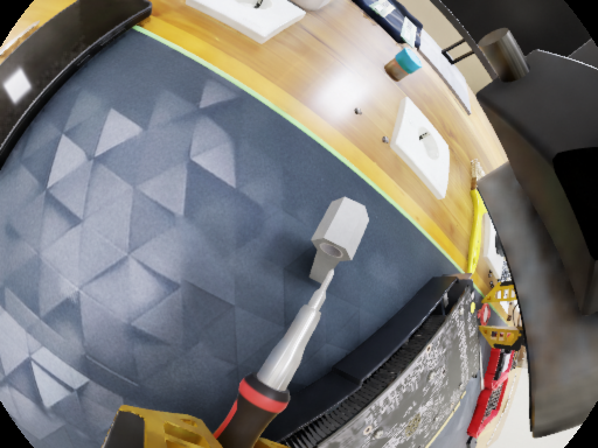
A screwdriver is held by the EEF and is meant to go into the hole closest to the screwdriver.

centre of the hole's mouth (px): [331, 250]
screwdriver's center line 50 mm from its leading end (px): [258, 402]
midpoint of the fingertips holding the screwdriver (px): [217, 437]
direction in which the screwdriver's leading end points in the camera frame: [0.47, -0.78, 0.41]
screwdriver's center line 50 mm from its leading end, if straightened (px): [259, 403]
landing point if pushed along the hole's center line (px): [342, 250]
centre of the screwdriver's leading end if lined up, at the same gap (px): [322, 267]

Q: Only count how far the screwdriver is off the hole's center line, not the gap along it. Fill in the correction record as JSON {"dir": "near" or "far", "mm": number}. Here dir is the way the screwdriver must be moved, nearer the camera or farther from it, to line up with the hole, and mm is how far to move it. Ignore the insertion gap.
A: {"dir": "far", "mm": 5}

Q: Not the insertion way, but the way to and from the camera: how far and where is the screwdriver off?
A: 5 mm too close to the camera

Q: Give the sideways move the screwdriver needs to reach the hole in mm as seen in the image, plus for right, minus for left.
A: -3 mm
